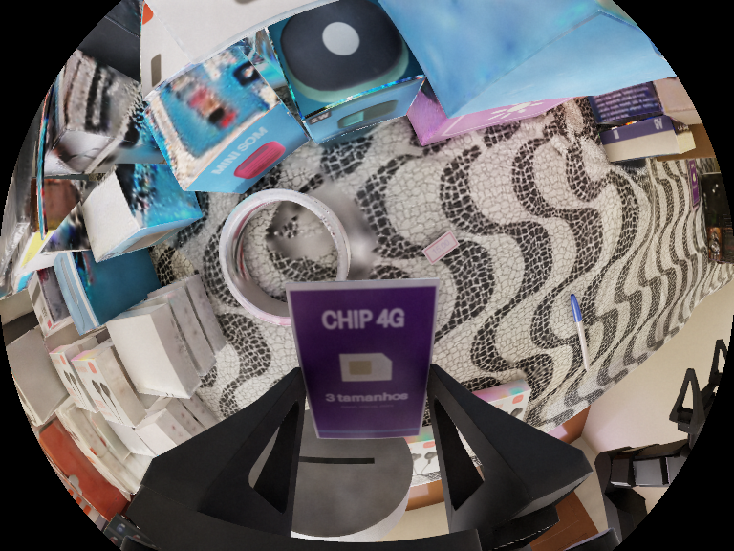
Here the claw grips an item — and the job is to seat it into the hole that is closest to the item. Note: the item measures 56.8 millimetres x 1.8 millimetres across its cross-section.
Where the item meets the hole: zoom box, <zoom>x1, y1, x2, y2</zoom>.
<zoom>180, 190, 520, 530</zoom>
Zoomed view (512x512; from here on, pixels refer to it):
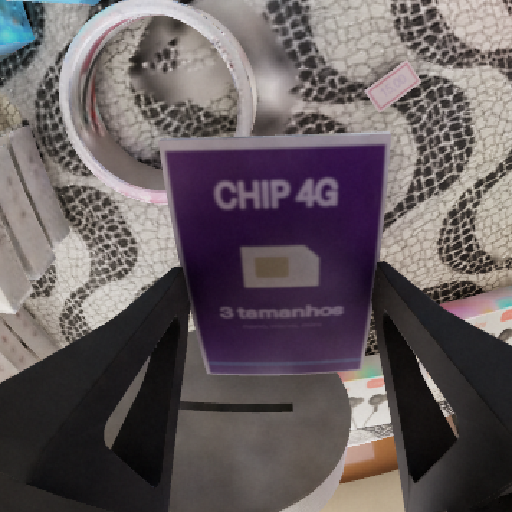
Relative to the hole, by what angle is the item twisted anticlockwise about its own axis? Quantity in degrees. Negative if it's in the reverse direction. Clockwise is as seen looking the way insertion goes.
0
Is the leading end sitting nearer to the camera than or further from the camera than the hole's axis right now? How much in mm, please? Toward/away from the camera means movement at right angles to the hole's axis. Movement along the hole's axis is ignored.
6.2 mm nearer
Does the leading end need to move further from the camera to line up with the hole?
Yes
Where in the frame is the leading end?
(284, 373)
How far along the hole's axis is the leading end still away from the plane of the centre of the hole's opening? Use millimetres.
26.6 mm
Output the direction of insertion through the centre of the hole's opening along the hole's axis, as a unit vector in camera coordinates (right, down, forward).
[0.04, 0.97, 0.25]
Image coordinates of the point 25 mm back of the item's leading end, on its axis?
(282, 330)
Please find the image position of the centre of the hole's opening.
(220, 407)
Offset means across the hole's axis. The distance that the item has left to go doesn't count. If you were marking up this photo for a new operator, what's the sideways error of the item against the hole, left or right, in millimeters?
Right, 26.5 mm
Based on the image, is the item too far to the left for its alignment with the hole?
No
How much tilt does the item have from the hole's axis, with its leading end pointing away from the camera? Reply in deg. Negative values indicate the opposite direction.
4
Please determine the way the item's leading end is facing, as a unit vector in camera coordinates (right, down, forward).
[0.03, 0.95, 0.31]
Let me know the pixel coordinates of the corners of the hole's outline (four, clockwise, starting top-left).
(153, 398), (292, 403), (292, 411), (151, 406)
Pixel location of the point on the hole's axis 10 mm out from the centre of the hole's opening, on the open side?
(217, 394)
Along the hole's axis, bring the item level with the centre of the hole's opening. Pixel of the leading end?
(286, 410)
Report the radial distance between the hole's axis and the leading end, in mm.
27.3
